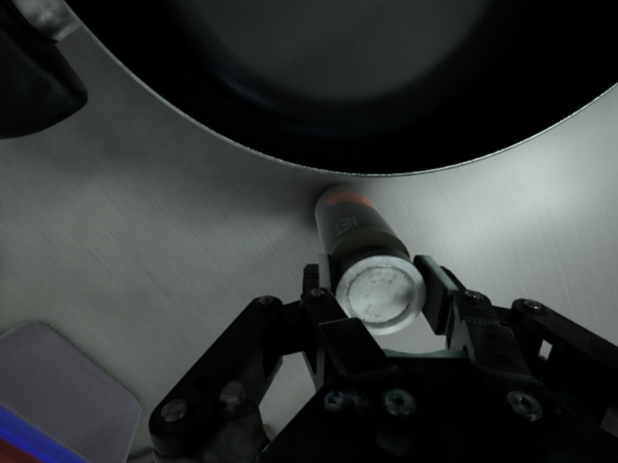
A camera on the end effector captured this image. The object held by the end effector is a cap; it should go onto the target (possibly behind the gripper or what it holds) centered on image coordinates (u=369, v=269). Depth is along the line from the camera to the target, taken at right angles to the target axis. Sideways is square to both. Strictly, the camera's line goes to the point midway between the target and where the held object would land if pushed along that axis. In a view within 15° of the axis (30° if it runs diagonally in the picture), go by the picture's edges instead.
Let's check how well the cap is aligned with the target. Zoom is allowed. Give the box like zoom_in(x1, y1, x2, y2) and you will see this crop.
zoom_in(280, 210, 460, 390)
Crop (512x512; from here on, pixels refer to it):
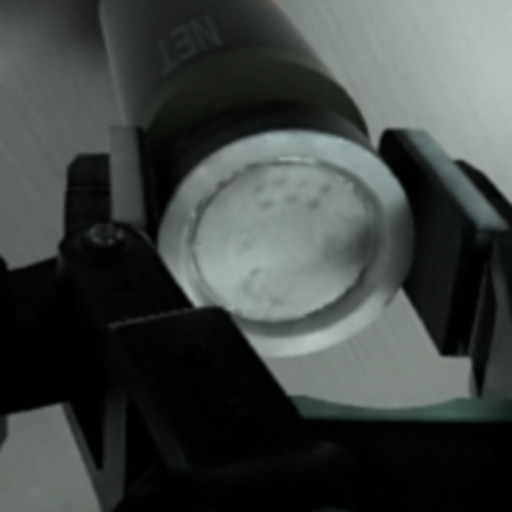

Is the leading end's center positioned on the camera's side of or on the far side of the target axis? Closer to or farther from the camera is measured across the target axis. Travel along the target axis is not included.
far side

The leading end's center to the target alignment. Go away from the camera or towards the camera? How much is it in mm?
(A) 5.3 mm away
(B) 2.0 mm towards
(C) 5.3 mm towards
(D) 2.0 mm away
C

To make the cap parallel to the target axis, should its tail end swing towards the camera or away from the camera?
away

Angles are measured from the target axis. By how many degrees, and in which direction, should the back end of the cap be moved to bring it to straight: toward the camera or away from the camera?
2°, away from the camera
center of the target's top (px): [254, 168]
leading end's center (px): [267, 209]
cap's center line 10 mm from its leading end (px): [280, 241]
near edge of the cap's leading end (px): [224, 109]
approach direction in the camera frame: [-0.04, -0.38, 0.92]
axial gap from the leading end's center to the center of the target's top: 5.1 mm
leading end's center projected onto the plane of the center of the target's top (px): [261, 194]
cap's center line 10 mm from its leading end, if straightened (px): [282, 242]
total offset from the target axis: 5.4 mm
